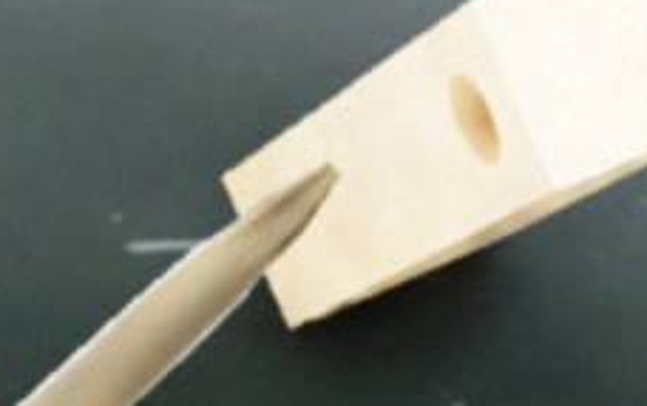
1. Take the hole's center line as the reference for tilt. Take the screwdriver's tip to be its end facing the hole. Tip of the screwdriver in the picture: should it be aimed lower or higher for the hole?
lower

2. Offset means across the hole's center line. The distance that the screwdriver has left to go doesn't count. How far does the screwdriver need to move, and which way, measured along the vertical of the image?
0.8 mm toward the bottom
